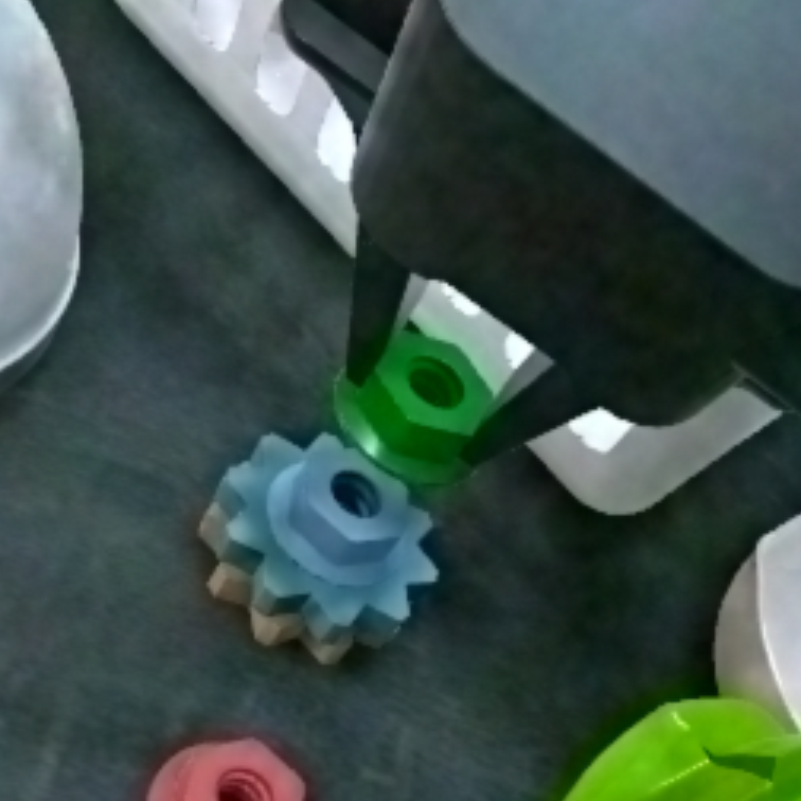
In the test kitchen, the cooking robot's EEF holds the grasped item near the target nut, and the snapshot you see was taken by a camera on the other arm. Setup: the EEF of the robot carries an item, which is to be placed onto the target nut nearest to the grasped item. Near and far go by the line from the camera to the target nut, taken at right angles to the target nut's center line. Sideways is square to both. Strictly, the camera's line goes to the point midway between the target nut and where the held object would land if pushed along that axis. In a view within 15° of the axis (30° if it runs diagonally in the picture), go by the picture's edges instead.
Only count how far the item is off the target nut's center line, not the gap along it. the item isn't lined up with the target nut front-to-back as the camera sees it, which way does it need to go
forward, toward the camera
